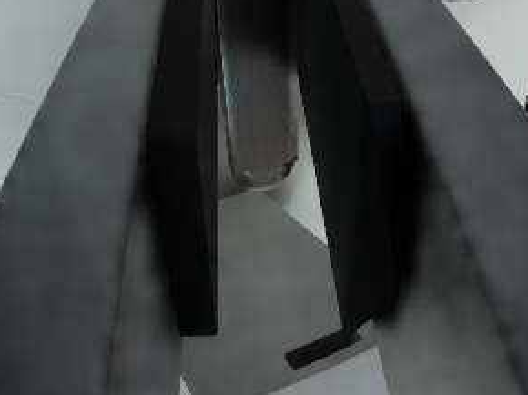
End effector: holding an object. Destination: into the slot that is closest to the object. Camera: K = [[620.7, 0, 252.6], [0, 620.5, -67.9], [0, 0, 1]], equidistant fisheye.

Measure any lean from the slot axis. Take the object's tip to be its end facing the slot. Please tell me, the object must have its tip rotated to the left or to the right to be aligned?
To the right.
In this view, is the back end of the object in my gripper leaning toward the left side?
No
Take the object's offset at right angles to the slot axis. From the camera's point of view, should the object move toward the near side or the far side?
Toward the near side.
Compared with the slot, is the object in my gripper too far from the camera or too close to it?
It's too far from the camera.
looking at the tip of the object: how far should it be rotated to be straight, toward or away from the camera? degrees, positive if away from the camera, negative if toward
-9°
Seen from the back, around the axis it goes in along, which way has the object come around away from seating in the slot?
Clockwise
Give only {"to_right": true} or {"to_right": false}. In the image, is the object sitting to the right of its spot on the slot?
{"to_right": false}
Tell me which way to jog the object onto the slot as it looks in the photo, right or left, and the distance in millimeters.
Right, 4.9 millimeters
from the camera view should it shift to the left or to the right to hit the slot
to the right
